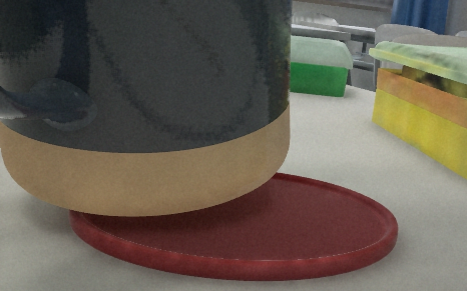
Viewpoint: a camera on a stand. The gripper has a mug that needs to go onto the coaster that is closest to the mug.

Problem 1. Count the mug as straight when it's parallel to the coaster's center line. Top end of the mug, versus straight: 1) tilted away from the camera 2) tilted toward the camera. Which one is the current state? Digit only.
2

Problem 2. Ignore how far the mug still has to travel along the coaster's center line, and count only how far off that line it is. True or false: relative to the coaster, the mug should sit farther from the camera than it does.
False

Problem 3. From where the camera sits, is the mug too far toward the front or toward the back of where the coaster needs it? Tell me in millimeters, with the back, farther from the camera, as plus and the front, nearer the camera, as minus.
+11.2 mm

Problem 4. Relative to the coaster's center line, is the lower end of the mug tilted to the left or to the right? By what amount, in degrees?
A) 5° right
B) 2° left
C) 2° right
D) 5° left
A

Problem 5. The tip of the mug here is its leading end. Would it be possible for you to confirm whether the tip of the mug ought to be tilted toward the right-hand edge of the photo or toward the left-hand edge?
It ought to be tilted toward the left-hand edge.
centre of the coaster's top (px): [238, 204]
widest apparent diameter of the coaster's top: 330 px
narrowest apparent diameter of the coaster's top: 94 px
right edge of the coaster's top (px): [394, 213]
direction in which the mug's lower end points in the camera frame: [-0.04, 0.89, 0.46]
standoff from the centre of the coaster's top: 9.3 mm
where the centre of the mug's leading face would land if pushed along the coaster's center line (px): [151, 189]
